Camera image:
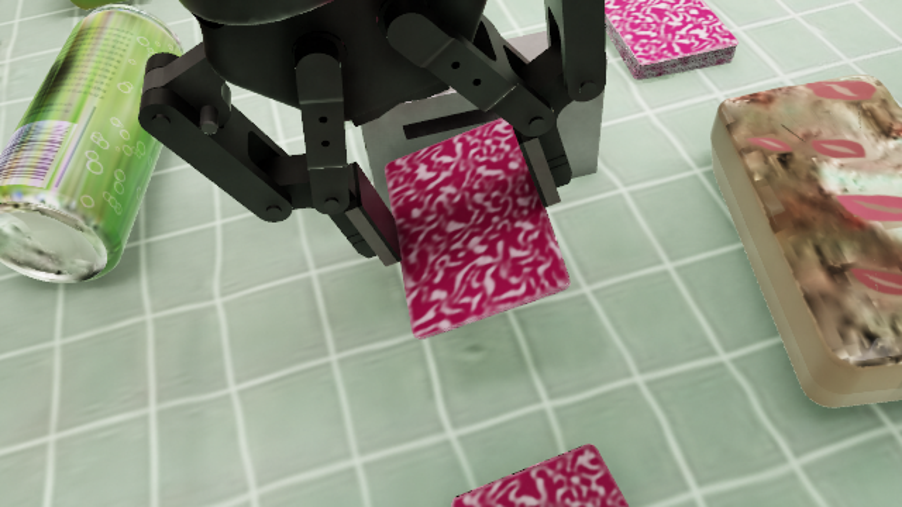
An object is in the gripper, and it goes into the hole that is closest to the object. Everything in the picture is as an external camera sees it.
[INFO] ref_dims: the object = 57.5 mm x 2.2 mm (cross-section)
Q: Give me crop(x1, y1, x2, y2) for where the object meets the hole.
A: crop(250, 0, 630, 380)
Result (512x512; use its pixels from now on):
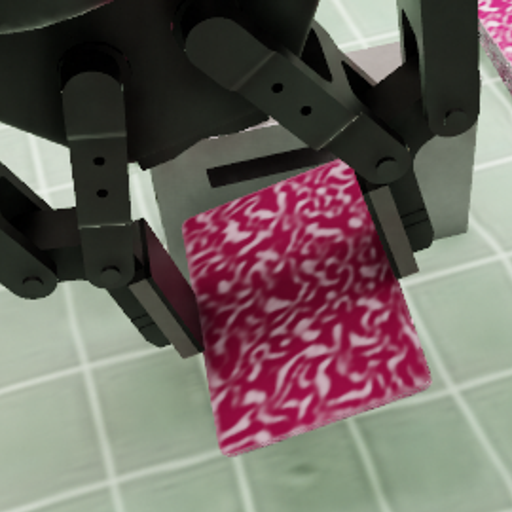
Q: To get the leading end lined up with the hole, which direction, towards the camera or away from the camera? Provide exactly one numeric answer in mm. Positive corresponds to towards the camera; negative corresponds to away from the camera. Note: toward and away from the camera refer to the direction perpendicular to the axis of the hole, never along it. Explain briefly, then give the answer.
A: Leading end at [267, 187], hole at [305, 157]
Gap along the axis ≈ 12.5 mm
Pushed straight in, it lands at [258, 161]
Its miss has a component of 13.5 px towards the camera
Scale that way ≈ 2.42 px/mm
Offset = 13.5 / 2.42 = 5.6 mm
Answer: -5.6
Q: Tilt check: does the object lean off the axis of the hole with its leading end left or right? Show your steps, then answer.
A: Leading end at [267, 187]
50 mm back along its center line: [298, 309]
If it were straight, that would be at [310, 303]
The difference has a component of 13.2 px left
At about 3.64 px/mm, that's 13.2 / 3.64 = 3.6 mm
Its tail end leans asin(3.6 / 50) = 4° that way, so its leading end points right
Answer: right
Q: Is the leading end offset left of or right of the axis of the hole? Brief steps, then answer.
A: Leading end at [267, 187], hole at [305, 157]
Gap along the axis ≈ 12.5 mm
Pushed straight in, it lands at [258, 161]
Its miss has a component of 44.8 px left
Scale that way ≈ 3.18 px/mm
Offset = 44.8 / 3.18 = 14.1 mm
Answer: left
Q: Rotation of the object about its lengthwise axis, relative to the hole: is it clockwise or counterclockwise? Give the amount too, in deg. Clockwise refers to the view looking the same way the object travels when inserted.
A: counterclockwise, 15°
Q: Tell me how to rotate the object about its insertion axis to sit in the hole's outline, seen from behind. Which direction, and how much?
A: Clockwise, 15 degrees
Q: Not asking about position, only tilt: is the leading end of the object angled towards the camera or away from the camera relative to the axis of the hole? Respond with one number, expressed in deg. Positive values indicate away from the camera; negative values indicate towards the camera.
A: -1
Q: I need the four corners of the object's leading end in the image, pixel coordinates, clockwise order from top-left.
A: [183, 217], [351, 151], [353, 156], [186, 222]
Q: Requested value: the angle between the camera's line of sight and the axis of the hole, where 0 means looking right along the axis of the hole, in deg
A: 41°
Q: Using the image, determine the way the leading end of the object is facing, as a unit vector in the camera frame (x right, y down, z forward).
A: [-0.17, -0.77, 0.62]
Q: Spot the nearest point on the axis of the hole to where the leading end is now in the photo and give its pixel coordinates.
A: [315, 182]
